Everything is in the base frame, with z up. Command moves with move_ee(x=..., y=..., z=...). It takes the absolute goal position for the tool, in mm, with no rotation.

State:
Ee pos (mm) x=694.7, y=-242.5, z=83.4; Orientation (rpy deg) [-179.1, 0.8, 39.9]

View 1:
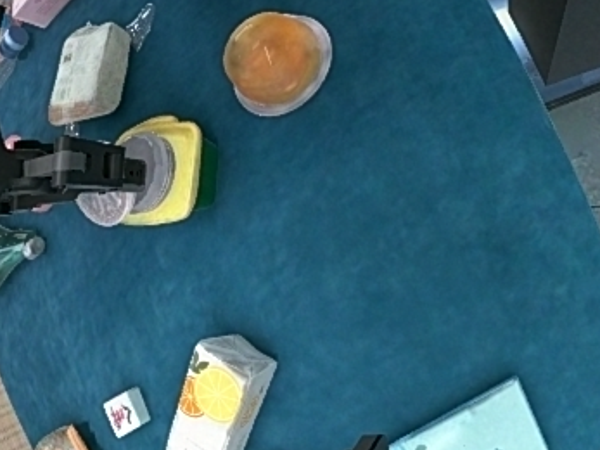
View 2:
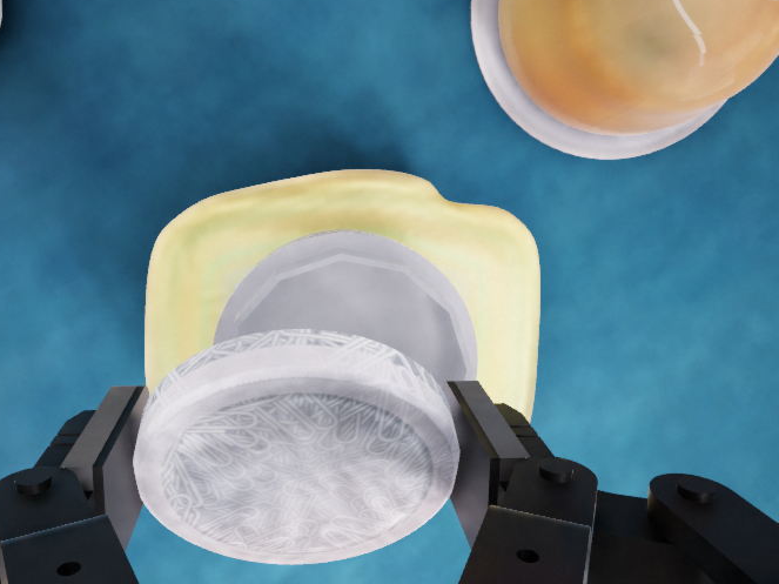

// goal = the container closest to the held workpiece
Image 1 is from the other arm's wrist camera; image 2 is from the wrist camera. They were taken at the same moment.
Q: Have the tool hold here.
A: move_ee(x=694.7, y=-242.5, z=83.4)
